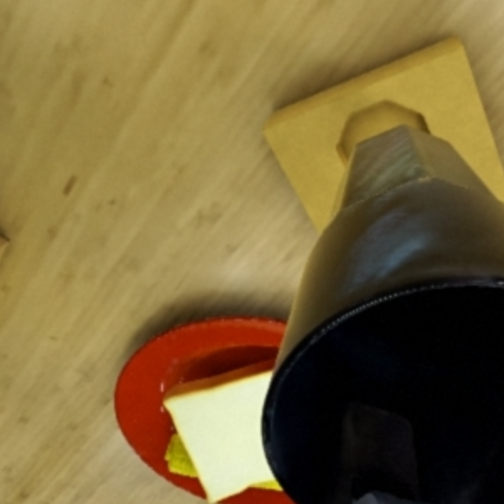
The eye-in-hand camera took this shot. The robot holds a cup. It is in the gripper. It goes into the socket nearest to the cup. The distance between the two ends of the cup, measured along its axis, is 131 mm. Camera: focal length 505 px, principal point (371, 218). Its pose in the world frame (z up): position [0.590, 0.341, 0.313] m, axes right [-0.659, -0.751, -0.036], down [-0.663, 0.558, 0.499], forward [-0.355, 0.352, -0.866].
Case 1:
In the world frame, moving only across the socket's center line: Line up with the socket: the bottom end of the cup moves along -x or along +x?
-x
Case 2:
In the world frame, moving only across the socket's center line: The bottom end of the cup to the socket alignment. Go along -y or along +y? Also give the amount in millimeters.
+y, 17.1 mm
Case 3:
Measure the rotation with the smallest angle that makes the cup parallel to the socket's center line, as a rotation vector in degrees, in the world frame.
[-5, 0, 0]
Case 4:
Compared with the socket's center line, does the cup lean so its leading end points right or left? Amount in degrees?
left, 3.5 degrees
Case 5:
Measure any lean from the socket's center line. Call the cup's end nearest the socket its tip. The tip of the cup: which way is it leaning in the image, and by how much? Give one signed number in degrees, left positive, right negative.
3.5°
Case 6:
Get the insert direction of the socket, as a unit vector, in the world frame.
[0.00, 0.00, -1.00]
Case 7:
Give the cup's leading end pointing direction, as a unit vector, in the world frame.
[-0.01, 0.08, -1.00]
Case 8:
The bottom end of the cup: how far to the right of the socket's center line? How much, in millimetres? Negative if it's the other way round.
8.1
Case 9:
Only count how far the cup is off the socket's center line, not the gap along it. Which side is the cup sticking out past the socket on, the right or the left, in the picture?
right
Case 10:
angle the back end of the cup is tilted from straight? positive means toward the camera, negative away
+3.3°
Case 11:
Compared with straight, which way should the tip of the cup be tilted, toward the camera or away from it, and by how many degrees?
Toward the camera, 3.3°
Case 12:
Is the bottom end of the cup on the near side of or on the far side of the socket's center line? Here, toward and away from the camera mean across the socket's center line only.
near side
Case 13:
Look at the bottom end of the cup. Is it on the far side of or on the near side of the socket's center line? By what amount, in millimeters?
near side, 16.9 mm
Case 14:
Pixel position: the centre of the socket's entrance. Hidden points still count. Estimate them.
(385, 148)
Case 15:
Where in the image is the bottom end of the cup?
(401, 185)
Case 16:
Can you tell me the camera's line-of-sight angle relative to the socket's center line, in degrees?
22.1 degrees
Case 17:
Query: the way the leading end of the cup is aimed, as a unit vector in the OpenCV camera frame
[-0.02, -0.45, 0.89]
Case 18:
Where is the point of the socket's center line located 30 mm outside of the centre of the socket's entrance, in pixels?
(385, 169)
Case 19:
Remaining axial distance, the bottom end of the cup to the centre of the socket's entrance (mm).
Can't tell exactly at this size: about 72 to 103 mm. A closer look would help.
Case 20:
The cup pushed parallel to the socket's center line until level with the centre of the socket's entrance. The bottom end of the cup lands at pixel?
(399, 121)
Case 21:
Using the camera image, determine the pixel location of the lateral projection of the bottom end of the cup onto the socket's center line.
(383, 219)
